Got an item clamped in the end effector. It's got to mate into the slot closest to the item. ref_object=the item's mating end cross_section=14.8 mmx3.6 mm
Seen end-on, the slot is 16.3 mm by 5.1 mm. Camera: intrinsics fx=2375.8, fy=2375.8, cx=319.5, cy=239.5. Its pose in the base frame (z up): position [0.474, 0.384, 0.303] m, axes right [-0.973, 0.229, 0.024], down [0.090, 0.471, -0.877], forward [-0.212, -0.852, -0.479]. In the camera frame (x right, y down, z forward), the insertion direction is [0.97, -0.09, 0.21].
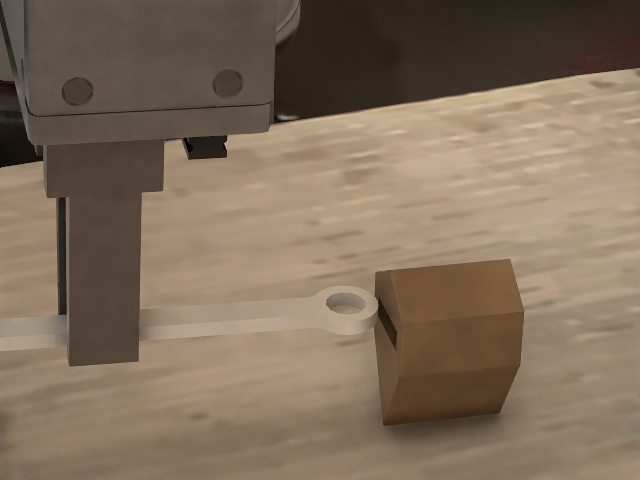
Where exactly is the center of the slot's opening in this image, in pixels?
(387, 323)

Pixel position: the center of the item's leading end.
(377, 307)

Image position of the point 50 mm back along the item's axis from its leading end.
(159, 324)

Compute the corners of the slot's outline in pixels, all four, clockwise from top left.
(378, 296), (396, 331), (396, 351), (378, 315)

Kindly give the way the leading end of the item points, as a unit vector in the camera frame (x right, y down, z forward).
[0.98, -0.07, 0.21]

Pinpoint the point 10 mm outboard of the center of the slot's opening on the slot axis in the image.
(344, 327)

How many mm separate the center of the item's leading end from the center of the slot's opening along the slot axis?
2.1 mm

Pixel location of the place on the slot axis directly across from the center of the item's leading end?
(378, 324)

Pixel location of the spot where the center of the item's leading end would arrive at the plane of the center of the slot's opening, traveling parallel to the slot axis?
(386, 306)

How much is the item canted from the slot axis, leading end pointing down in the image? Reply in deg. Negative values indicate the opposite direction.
1

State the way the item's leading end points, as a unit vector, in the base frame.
[-1.00, 0.01, -0.02]

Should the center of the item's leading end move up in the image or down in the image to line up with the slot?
down

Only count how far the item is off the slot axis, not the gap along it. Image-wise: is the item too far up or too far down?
Too far up

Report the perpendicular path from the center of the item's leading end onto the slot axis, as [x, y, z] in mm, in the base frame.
[0.0, 1.6, -3.5]

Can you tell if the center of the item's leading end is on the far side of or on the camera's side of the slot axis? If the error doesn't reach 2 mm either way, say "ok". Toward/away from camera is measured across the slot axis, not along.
ok

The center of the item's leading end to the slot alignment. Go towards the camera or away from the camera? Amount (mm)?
away, 0.5 mm

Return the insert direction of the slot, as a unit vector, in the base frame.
[-1.00, 0.00, 0.00]
